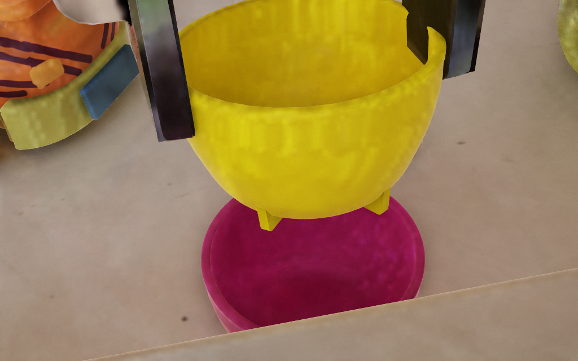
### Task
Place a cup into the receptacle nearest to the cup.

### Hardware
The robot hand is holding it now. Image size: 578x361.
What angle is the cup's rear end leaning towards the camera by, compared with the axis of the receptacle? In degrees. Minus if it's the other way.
-10
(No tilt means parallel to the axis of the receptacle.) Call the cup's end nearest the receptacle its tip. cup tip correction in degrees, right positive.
-3
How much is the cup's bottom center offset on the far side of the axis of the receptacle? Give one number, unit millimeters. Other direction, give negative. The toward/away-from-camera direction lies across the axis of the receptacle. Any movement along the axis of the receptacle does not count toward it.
-0.2
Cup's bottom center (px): (311,176)
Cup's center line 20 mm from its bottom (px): (306,102)
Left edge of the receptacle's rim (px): (209,249)
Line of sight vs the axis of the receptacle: 39°
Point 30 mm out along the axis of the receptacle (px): (311,166)
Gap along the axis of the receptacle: 27.0 mm
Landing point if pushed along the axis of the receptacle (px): (312,248)
